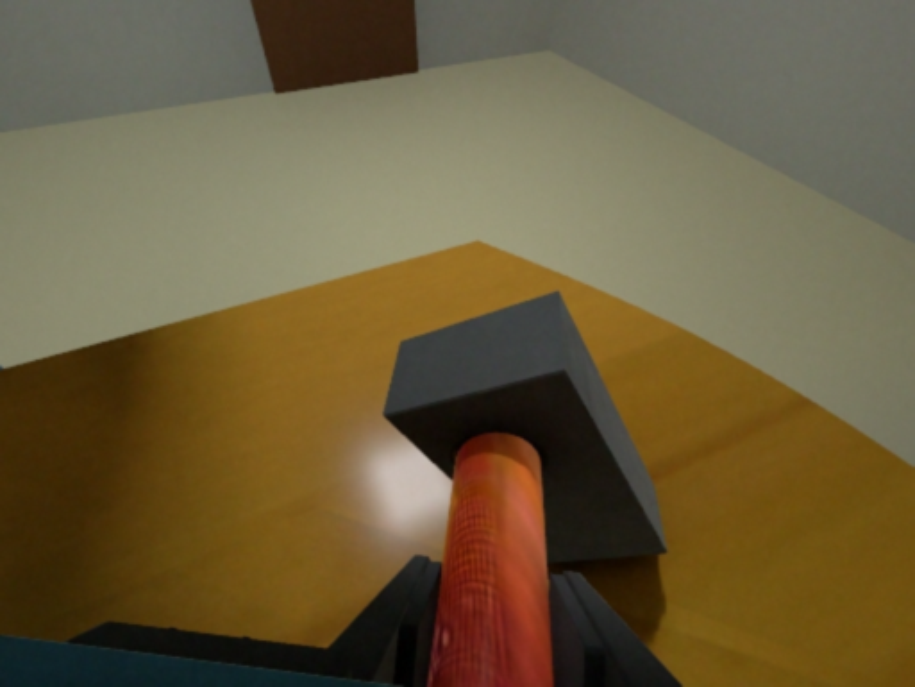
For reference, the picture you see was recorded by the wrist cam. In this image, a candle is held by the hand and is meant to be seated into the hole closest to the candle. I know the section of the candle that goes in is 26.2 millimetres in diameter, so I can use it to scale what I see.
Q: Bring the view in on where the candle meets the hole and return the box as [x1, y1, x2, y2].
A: [310, 287, 710, 687]
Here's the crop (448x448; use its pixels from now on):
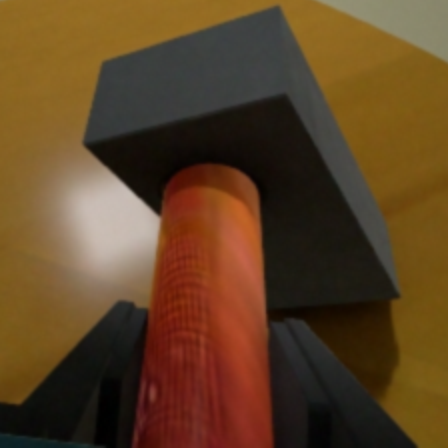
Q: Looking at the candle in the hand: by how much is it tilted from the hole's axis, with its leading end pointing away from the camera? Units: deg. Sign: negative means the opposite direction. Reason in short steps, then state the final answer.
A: If it were straight, the candle would be seen about 61° from end-on
It's seen about 48° from end-on
Its back end leans 61 - 48 = 13° toward the camera, so its leading end points away from the camera
Final answer: 13
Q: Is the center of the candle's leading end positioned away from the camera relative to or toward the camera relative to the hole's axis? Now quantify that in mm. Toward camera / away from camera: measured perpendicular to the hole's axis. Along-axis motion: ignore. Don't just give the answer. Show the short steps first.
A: Leading end at (211, 196), hole at (211, 193)
Gap along the axis ≈ 3.4 mm
Pushed straight in, it lands at (211, 185)
Its miss has a component of 7.8 px toward the camera
Scale that way ≈ 1.81 px/mm
Offset = 7.8 / 1.81 = 4.3 mm
Final answer: Toward, 4.3 mm
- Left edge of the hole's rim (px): (161, 190)
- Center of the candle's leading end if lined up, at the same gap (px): (211, 204)
